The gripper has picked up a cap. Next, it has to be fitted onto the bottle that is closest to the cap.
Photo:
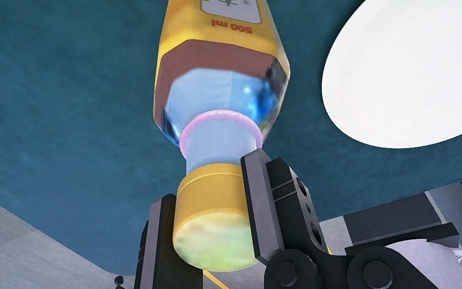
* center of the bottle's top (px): (222, 181)
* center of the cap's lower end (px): (222, 196)
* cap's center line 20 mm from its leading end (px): (222, 243)
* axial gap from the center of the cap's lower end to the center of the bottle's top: 5.0 mm
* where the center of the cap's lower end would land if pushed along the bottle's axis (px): (221, 185)
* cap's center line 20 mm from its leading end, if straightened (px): (223, 246)

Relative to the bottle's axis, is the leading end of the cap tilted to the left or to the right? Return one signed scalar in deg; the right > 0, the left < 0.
1

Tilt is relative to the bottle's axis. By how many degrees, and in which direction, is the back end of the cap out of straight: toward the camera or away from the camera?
5°, toward the camera

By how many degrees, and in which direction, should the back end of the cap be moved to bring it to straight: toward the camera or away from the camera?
5°, away from the camera

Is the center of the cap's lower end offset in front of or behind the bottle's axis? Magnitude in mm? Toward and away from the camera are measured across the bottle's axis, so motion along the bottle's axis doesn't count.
behind, 2.1 mm

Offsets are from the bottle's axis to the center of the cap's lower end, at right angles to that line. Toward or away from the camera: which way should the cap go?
Toward the camera
